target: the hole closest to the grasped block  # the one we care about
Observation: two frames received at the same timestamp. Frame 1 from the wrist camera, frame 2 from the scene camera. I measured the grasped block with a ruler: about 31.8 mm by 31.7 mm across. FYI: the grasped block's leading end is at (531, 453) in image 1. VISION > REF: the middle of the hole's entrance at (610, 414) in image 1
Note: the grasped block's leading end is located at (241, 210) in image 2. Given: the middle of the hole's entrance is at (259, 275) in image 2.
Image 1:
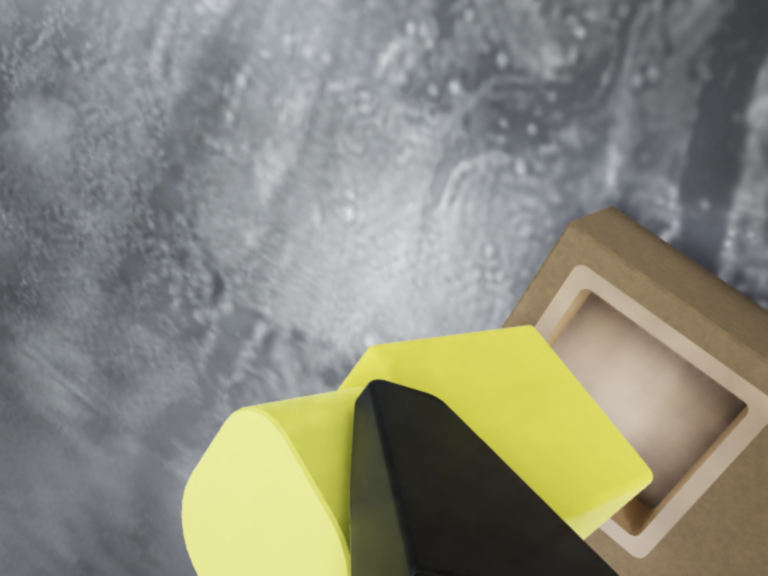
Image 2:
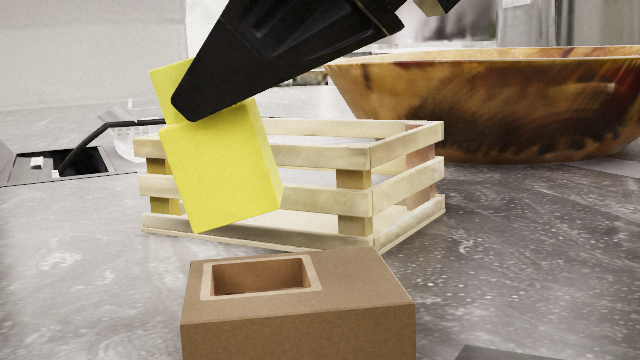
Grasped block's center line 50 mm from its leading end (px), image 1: (304, 527)
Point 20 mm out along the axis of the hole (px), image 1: (574, 452)
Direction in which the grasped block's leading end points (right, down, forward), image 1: [0.70, -0.04, 0.72]
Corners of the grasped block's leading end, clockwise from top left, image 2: (206, 211), (284, 188), (279, 209), (193, 234)
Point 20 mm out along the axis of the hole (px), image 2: (255, 224)
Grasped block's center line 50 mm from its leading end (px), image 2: (196, 79)
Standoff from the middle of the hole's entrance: 2.6 cm
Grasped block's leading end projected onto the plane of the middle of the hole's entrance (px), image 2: (245, 278)
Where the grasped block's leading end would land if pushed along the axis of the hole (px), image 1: (583, 403)
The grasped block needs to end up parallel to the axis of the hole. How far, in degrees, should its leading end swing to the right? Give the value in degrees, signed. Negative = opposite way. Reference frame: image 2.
-14.4
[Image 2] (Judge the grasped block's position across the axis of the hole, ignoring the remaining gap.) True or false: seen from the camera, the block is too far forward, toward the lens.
True
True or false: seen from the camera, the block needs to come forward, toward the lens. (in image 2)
False
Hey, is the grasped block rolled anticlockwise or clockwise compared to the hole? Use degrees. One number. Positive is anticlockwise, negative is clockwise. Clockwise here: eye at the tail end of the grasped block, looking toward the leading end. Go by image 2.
-7.2
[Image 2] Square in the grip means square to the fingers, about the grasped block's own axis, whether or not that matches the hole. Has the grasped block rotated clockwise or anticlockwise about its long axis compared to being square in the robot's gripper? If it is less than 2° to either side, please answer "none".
none
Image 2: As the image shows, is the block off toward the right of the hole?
No
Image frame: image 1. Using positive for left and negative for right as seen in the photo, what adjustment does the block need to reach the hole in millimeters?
-5 mm
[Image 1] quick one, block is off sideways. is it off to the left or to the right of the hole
to the left
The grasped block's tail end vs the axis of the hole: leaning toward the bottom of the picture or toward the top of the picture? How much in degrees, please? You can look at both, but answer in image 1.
Up, 7.7°
